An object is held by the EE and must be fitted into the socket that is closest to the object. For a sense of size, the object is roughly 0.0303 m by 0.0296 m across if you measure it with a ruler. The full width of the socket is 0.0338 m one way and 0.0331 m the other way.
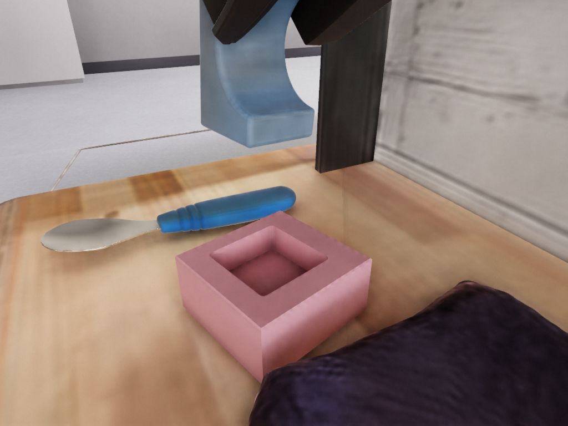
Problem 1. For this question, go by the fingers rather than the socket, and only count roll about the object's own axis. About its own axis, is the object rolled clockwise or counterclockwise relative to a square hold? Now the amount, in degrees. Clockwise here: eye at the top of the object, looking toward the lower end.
Clockwise, 0.1°
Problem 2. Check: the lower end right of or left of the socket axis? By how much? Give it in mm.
Left, 3 mm
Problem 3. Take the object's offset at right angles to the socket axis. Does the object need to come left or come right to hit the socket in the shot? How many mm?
Right, 3 mm
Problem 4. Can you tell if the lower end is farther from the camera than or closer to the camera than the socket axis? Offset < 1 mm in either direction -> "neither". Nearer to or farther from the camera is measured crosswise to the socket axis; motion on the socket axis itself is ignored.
Farther
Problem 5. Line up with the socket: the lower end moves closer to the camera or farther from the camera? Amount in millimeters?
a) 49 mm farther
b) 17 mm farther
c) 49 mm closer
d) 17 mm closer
d
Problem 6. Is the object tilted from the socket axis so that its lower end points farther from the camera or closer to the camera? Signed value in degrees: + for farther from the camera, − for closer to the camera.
-1.0
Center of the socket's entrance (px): (268, 256)
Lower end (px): (256, 131)
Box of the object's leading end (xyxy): [199, 117, 313, 150]
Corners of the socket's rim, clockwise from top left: (207, 254), (272, 224), (330, 258), (262, 297)
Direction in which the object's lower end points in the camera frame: [-0.08, 0.88, 0.46]
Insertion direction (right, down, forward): [0.01, 0.87, 0.49]
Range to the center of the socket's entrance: 15.6 cm
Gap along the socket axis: 44 mm
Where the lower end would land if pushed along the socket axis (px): (260, 233)
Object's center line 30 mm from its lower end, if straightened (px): (252, 43)
